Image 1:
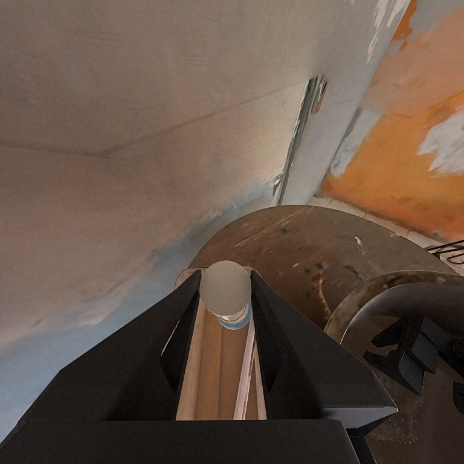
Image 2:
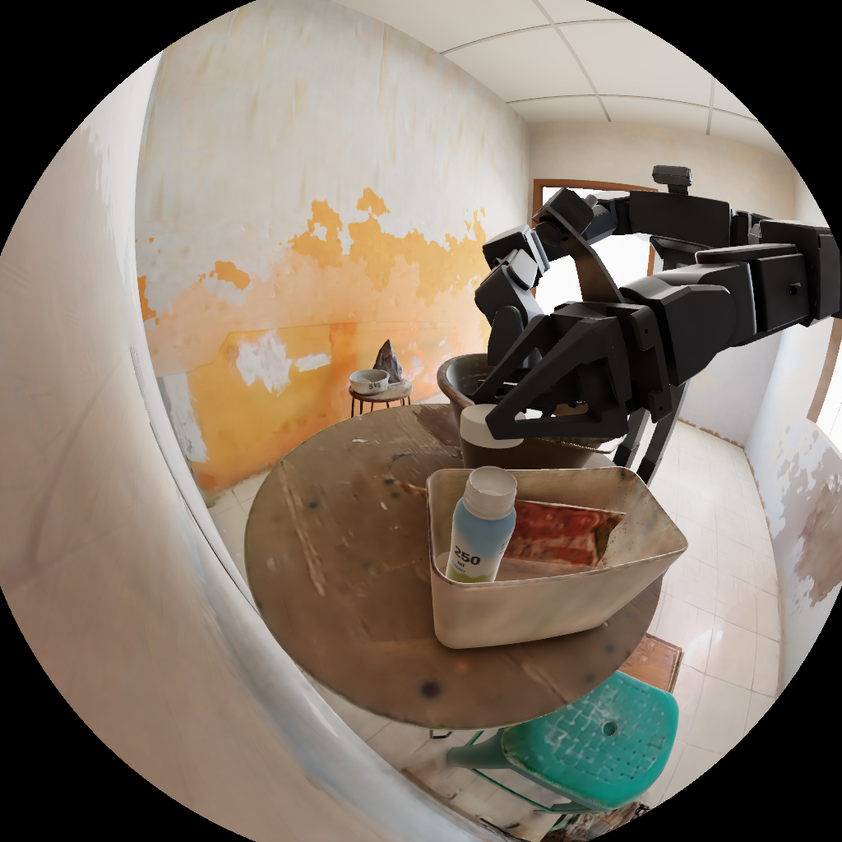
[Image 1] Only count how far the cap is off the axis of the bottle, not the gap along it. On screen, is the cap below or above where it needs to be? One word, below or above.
above
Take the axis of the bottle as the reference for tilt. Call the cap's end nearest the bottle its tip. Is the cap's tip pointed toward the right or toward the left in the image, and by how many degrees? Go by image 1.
Toward the left, 7°
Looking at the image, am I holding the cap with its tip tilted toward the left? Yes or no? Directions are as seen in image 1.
Yes
